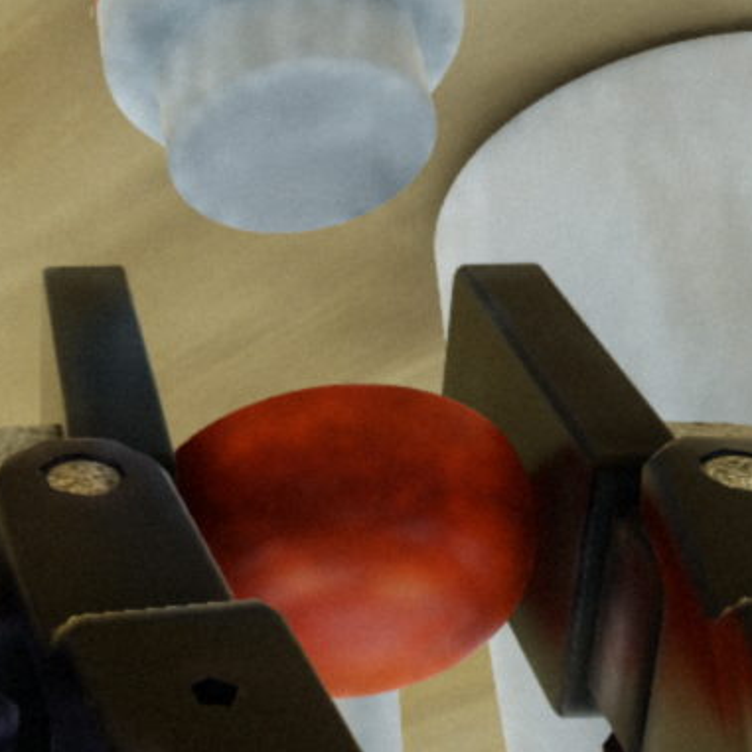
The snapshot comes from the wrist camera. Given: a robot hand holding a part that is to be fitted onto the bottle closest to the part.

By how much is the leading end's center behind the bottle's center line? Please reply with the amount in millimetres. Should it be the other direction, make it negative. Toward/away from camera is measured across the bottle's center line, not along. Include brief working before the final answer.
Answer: Leading end at [329, 507], bottle at [302, 155]
Gap along the axis ≈ 27.4 mm
Pushed straight on, it lands at [280, 231]
Its miss has a component of 70.4 px away from the viewer
Scale that way ≈ 7.3 px/mm
Offset = 70.4 / 7.3 = 9.6 mm
Answer: 9.6
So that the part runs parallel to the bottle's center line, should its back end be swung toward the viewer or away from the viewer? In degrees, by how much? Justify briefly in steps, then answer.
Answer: Leading end at [329, 507]
10 mm back along its center line: [350, 613]
If it were straight, that would be at [349, 624]
The difference has a component of 9.0 px toward the viewer
At about 5.9 px/mm, that's 9.0 / 5.9 = 1.5 mm
Its back end leans asin(1.5 / 10) = 9° that way, so its leading end points away from the viewer
Answer: 9° away
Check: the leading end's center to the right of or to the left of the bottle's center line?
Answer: Left
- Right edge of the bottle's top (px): [440, 129]
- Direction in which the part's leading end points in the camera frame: [-0.01, -0.71, 0.71]
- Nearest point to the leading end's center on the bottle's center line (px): [356, 439]
